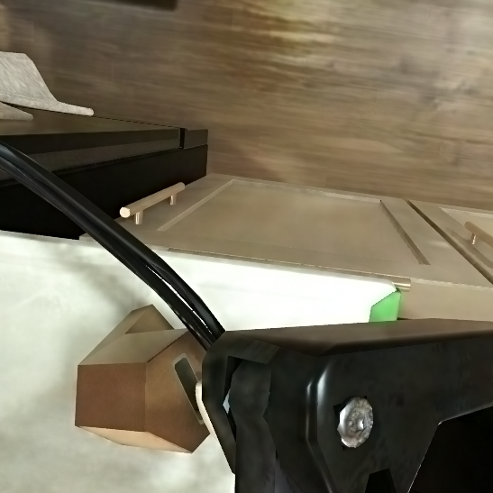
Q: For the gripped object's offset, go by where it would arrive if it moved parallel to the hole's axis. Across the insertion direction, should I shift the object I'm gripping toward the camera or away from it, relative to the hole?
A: I should shift it away from the camera.
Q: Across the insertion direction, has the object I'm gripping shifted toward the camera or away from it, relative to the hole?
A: It has shifted toward the camera.
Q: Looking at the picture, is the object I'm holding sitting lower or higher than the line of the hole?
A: lower
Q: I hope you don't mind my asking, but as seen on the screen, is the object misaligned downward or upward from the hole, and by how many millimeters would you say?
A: Downward, 8.5 mm
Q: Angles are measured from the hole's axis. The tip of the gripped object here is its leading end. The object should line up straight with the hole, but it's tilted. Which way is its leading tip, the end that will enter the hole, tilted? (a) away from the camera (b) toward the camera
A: b
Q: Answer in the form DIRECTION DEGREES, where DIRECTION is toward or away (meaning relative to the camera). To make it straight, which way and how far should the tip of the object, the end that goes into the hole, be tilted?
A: away 8.0
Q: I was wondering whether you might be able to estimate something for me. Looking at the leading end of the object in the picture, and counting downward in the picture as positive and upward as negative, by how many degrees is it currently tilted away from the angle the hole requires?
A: +6.0°
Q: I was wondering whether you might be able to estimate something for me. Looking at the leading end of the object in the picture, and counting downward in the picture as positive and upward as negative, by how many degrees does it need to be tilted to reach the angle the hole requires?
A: -6.0°
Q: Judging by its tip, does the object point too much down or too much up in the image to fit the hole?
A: down
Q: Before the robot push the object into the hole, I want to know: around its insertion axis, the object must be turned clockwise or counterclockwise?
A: Counterclockwise
